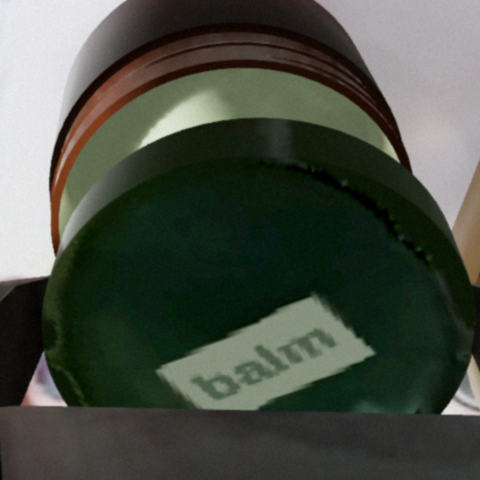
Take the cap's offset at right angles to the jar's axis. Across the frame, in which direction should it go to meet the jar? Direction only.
left

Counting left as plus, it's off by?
-2 mm

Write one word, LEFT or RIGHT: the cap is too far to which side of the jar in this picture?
RIGHT

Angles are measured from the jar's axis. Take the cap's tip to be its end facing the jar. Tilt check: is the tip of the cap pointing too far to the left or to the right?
right

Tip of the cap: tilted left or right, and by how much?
Right by 5.0°

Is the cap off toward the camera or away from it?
away

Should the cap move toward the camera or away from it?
toward

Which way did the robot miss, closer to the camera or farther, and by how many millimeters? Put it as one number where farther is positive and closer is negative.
+13 mm
